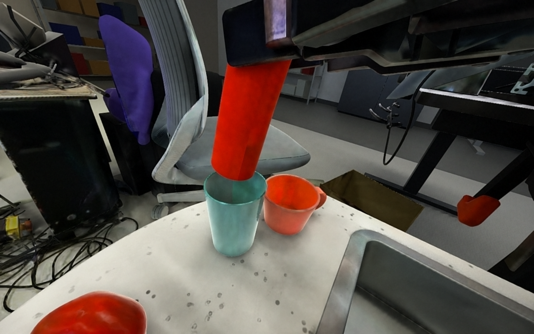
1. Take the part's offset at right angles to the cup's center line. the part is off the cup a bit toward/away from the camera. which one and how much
away, 7.7 mm
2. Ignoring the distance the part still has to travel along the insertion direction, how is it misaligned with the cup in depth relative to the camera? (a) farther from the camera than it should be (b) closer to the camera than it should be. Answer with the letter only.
a
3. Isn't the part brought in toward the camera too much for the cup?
No
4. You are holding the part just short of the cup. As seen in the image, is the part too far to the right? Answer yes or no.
No
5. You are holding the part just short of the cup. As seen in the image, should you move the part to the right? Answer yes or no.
Yes
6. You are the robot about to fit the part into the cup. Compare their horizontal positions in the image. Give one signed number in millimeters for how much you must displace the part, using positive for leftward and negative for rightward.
-3.1 mm
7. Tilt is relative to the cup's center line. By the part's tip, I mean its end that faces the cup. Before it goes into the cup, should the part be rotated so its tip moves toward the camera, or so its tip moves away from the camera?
It should be rotated so its tip moves toward the camera.
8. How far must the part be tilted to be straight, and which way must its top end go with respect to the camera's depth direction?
2.9 degrees, top end away from the camera
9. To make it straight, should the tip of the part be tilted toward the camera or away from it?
The tip should be tilted 2.9° toward the camera.
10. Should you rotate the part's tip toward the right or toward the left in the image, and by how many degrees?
Toward the right, 14.5°
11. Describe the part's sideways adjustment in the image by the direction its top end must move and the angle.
Left, 14.5°
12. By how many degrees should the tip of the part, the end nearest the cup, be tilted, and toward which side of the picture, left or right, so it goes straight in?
14.5° to the right
